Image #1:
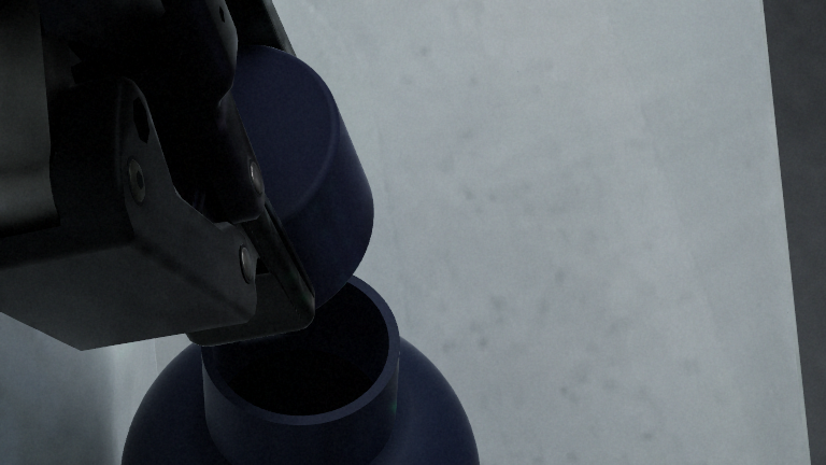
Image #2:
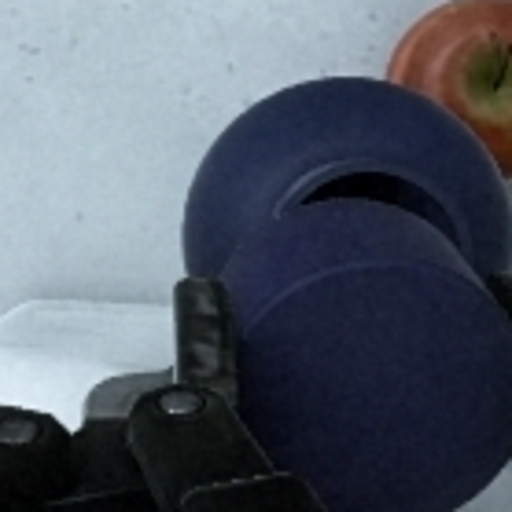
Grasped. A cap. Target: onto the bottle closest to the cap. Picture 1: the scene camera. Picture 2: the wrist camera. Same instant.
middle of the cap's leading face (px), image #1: [258, 230]
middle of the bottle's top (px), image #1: [300, 341]
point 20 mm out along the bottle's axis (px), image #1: [300, 275]
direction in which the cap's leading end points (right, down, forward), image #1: [0.21, 0.53, 0.82]
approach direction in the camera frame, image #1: [-0.04, 0.62, 0.78]
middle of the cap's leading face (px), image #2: [340, 322]
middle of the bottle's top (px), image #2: [368, 261]
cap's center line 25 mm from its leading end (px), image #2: [371, 395]
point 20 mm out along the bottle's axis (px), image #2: [383, 274]
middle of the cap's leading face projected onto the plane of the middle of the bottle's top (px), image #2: [328, 301]
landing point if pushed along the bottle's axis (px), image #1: [260, 311]
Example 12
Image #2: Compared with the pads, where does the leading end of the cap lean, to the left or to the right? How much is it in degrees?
left, 0.1°
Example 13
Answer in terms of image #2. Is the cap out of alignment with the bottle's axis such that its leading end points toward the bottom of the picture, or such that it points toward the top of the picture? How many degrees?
up, 14.5°
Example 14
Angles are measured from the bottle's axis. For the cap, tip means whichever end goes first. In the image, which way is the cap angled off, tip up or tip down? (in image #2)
Tip up
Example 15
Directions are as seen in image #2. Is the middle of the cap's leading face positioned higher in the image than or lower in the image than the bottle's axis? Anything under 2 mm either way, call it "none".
lower
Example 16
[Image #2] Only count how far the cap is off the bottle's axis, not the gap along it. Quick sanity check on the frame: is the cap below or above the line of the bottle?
Below
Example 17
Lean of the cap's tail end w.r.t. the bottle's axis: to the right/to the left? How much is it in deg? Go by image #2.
right, 4.7°
